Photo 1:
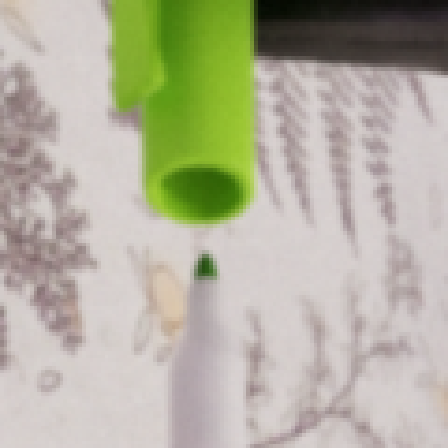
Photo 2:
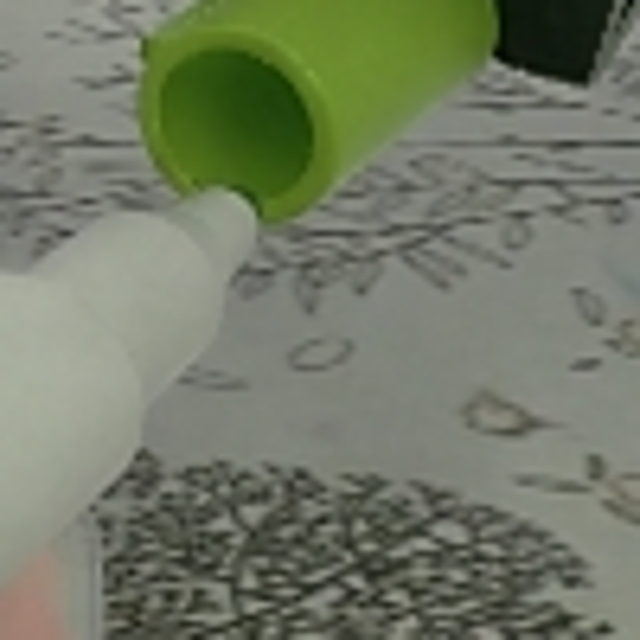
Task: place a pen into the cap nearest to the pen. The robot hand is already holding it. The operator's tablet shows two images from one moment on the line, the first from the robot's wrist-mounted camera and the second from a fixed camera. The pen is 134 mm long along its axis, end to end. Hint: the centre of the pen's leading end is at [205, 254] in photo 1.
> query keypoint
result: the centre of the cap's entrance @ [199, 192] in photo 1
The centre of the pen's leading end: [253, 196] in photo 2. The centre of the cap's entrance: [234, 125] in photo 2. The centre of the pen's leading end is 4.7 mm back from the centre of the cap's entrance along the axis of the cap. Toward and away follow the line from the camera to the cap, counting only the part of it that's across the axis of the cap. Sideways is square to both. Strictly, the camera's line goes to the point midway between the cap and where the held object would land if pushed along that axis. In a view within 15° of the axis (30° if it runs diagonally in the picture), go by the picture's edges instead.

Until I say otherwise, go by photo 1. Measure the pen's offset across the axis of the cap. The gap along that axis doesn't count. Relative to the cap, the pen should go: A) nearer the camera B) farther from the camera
A
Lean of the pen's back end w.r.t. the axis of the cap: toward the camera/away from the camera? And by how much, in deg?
0°
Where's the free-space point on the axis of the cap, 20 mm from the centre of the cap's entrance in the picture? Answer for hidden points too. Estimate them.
[201, 375]
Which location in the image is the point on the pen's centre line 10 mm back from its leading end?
[206, 344]
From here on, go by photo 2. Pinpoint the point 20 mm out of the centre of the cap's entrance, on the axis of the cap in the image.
[54, 262]
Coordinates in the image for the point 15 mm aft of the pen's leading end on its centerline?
[120, 308]
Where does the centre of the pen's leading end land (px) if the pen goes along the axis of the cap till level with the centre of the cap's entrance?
[290, 165]
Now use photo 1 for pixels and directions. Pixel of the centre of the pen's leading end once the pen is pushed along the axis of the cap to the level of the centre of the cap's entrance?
[205, 212]
